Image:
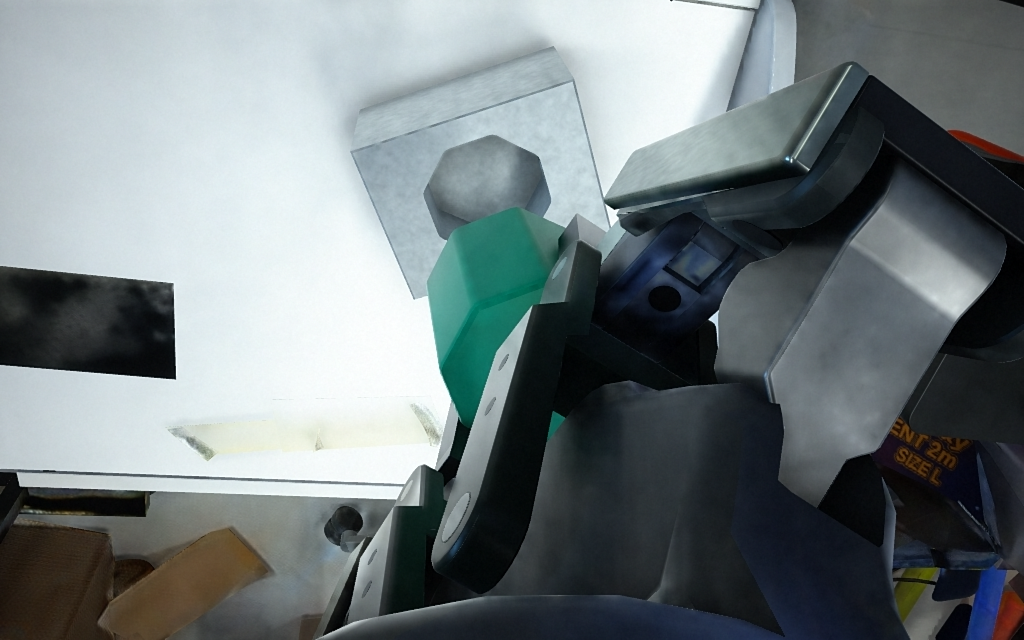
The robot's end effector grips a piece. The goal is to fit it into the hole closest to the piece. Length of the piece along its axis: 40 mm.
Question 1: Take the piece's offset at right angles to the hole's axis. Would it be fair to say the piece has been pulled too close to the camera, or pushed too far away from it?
pulled
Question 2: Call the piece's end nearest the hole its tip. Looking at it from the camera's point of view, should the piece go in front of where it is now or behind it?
behind
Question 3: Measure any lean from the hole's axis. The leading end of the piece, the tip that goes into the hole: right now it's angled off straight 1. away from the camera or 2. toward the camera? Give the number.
1
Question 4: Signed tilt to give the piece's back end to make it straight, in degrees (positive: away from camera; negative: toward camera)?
+2°
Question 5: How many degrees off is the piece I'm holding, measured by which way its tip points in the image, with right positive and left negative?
-4°
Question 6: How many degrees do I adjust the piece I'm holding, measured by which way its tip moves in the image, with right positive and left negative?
4°
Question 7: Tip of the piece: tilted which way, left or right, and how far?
4° to the left
